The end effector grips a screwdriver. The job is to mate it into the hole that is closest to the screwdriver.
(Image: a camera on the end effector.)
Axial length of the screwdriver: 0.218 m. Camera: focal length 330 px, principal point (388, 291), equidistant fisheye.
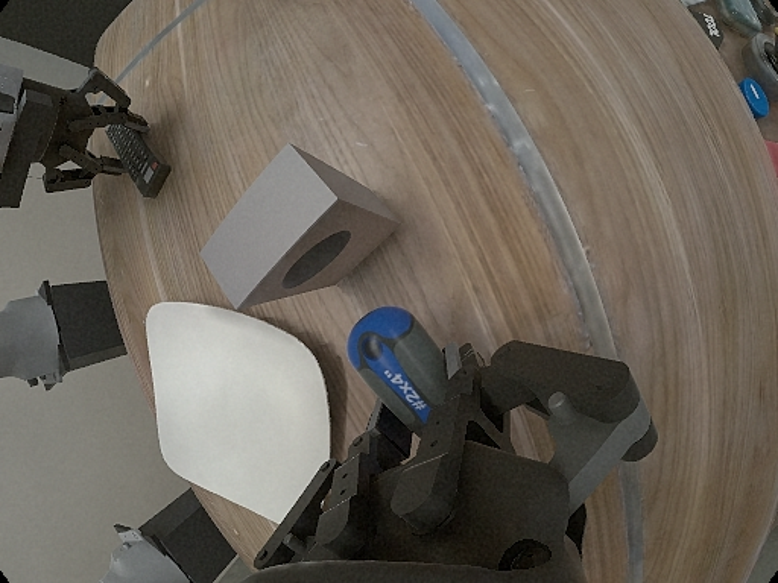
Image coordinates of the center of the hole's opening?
(316, 260)

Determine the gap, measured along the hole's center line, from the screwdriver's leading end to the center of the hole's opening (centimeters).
3.62 cm

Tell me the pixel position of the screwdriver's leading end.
(363, 316)

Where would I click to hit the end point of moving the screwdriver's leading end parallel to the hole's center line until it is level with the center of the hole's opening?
(316, 258)

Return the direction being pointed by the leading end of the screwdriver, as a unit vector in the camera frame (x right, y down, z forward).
[-0.62, -0.77, 0.11]

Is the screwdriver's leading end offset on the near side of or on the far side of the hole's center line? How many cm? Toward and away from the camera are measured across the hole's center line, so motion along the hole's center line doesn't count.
Can't tell exactly from this view: somewhere between 1.30 cm to the near side and 0.10 cm to the near side. A closer look or another angle would help.

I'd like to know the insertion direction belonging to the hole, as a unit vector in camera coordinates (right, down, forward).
[-0.64, -0.76, 0.07]

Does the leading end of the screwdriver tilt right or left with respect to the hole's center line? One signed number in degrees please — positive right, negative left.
+1

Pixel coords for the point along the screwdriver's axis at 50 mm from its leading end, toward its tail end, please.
(429, 398)

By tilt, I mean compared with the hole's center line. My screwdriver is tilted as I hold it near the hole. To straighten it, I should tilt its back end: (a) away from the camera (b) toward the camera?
a
